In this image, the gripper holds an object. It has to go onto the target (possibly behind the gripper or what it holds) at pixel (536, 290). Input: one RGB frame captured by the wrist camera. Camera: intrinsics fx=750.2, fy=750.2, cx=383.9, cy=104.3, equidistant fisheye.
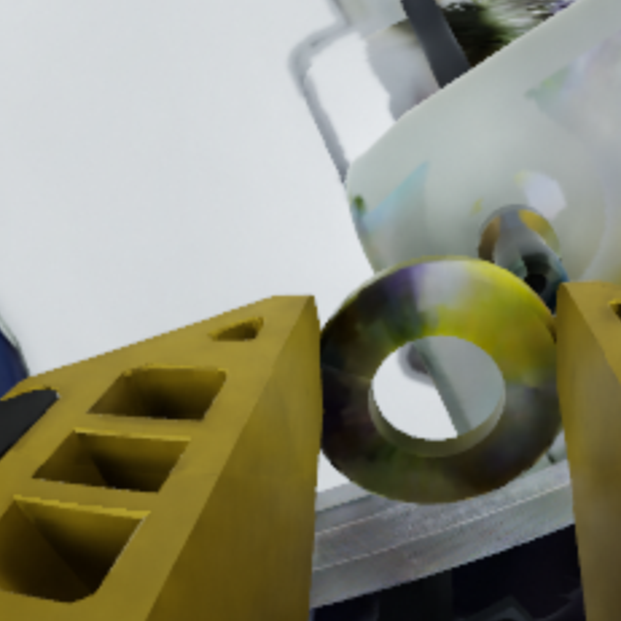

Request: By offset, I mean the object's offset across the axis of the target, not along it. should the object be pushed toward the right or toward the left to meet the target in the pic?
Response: toward the right

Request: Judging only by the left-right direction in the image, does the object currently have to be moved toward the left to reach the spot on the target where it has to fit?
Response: No

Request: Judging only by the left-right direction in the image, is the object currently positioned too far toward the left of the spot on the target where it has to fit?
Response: Yes

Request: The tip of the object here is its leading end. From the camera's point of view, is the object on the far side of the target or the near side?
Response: The far side
